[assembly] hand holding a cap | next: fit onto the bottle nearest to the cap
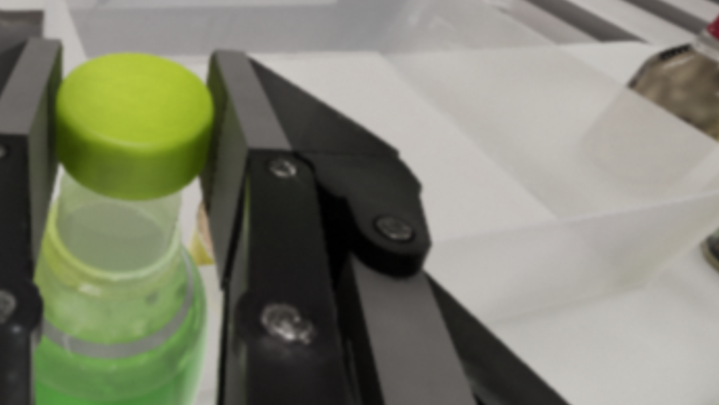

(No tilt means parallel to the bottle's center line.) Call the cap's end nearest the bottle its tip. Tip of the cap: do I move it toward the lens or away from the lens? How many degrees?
Toward the lens, 3°
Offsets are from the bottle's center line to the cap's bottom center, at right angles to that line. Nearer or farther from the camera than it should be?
farther
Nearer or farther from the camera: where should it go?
nearer
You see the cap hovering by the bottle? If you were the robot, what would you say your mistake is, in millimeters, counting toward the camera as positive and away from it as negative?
-1.9 mm
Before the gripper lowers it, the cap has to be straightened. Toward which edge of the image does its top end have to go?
Right
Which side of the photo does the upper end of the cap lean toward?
The left.
